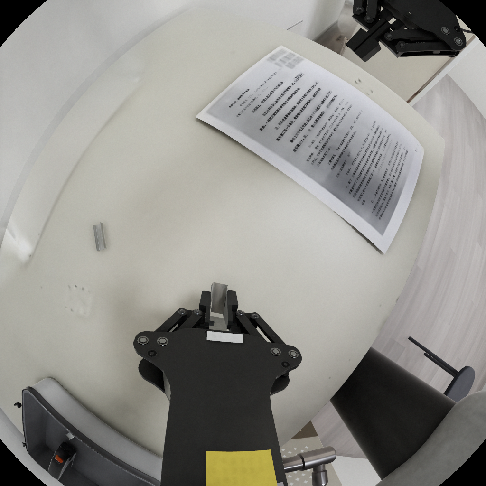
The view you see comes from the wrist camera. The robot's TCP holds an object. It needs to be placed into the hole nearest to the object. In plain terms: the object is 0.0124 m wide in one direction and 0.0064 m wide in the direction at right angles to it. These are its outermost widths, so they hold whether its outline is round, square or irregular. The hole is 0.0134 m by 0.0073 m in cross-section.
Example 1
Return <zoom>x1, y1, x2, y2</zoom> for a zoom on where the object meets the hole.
<zoom>150, 270, 250, 370</zoom>
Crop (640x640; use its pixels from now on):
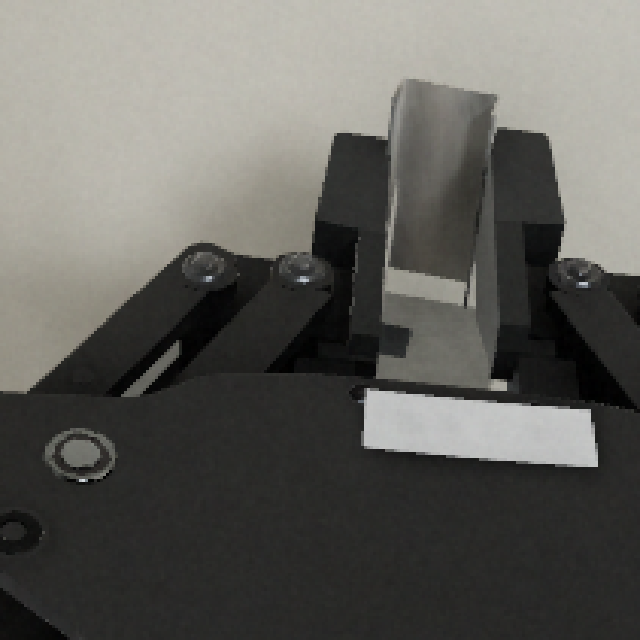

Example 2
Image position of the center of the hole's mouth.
(359, 333)

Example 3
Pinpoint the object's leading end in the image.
(422, 285)

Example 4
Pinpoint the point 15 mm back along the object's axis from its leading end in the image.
(436, 186)

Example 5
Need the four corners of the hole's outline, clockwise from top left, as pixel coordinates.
(316, 309), (413, 328), (404, 358), (304, 338)

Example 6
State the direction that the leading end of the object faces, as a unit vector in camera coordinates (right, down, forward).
[-0.16, 0.96, 0.23]

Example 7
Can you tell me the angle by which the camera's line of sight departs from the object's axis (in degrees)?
56

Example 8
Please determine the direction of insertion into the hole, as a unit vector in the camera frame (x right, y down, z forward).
[-0.16, 0.96, 0.22]

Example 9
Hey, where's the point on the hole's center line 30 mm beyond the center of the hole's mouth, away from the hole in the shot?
(381, 136)

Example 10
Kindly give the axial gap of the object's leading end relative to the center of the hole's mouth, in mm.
9.7

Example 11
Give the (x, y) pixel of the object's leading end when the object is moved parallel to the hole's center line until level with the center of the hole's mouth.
(414, 346)

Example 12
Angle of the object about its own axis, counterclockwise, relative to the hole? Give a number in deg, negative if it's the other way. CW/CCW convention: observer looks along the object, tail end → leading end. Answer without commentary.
-2

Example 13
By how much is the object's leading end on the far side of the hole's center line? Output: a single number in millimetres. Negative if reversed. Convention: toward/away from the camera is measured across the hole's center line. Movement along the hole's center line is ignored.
-1.2

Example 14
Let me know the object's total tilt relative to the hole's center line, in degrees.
1
